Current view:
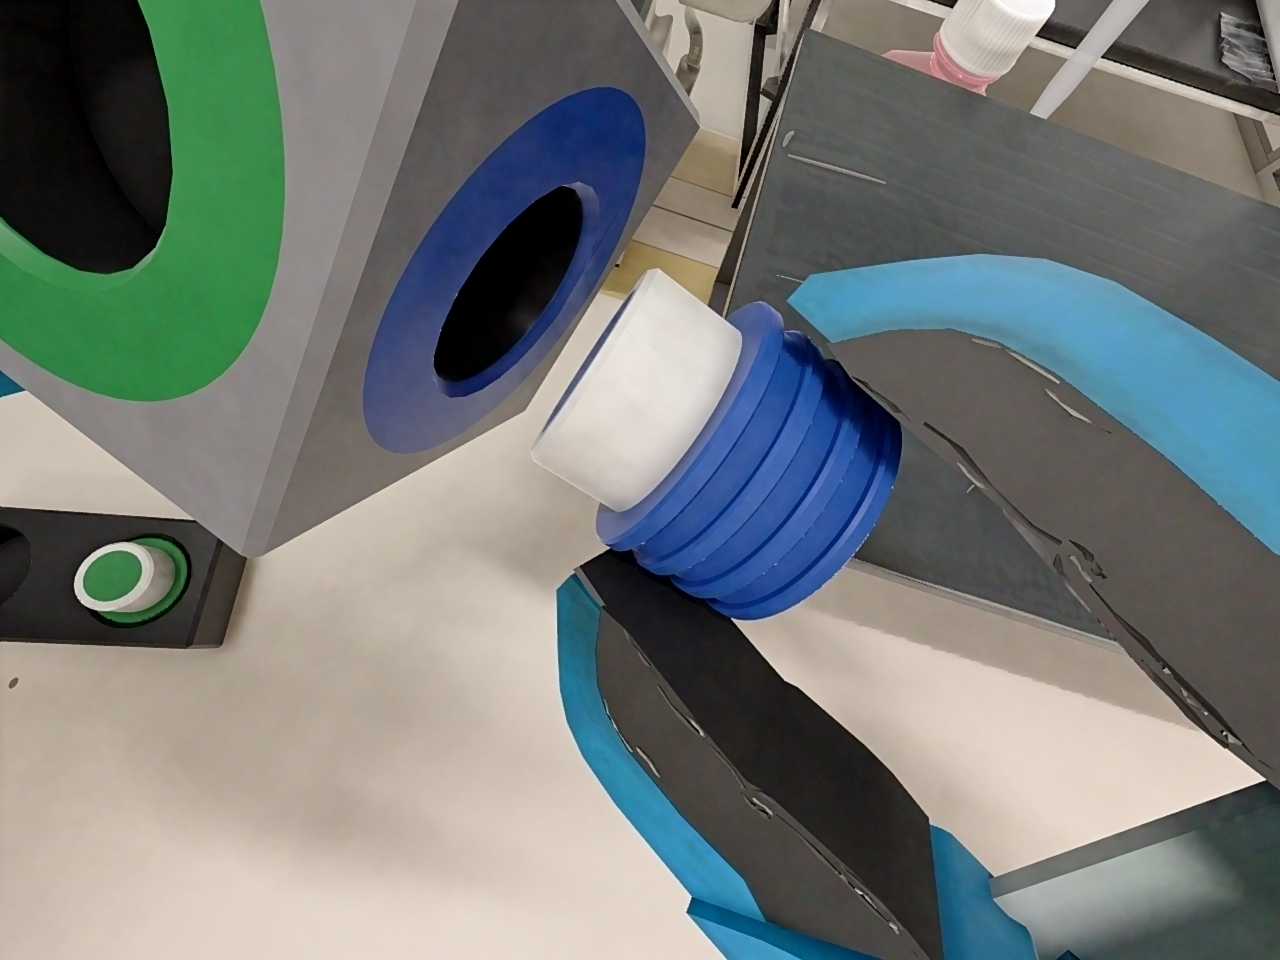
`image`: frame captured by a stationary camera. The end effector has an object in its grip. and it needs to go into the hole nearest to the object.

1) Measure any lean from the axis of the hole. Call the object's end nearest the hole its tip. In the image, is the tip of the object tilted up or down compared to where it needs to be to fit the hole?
down
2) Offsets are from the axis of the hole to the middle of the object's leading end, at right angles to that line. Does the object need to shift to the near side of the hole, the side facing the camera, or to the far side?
far
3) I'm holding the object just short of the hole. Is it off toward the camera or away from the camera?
It's off toward the camera.
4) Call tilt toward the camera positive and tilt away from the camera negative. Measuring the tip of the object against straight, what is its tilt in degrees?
+13°
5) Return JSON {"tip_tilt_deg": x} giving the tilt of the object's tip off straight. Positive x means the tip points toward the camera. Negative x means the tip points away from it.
{"tip_tilt_deg": 13}
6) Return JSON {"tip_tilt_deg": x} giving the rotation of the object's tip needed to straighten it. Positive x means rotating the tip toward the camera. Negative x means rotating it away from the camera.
{"tip_tilt_deg": -13}
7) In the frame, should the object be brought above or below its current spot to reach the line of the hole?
Above
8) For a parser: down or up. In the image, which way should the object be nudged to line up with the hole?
up
